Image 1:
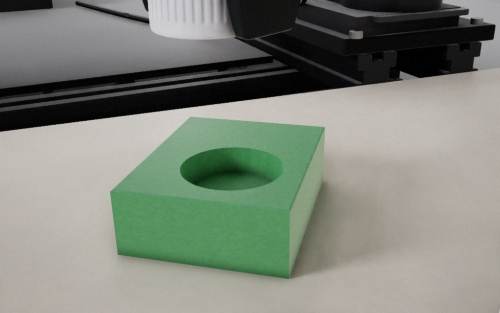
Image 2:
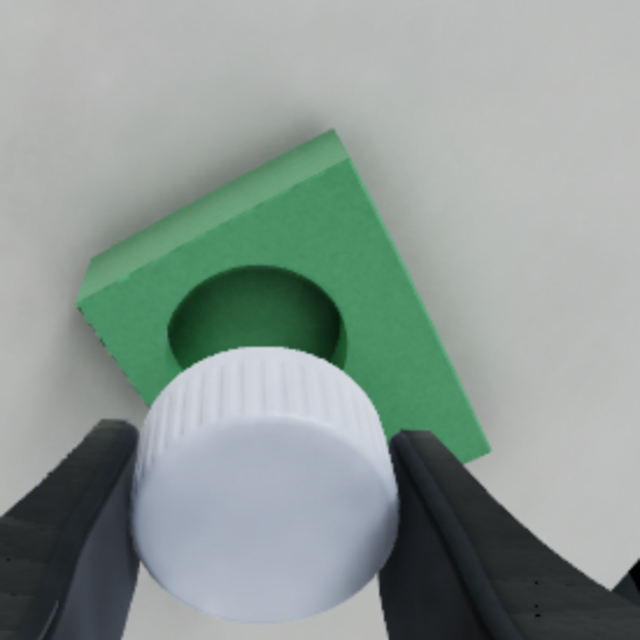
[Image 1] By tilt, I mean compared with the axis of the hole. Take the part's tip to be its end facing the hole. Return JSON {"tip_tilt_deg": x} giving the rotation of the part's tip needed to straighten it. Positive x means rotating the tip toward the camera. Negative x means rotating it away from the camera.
{"tip_tilt_deg": 2}
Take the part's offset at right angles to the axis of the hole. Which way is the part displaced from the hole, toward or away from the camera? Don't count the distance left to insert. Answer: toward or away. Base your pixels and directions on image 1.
toward
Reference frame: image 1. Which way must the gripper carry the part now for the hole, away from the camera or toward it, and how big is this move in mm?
Away from the camera, 8.2 mm.
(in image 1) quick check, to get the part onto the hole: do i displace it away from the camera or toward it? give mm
away from the camera, 8.2 mm
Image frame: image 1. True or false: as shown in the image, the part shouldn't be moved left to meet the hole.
True
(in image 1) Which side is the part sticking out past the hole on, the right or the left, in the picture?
left
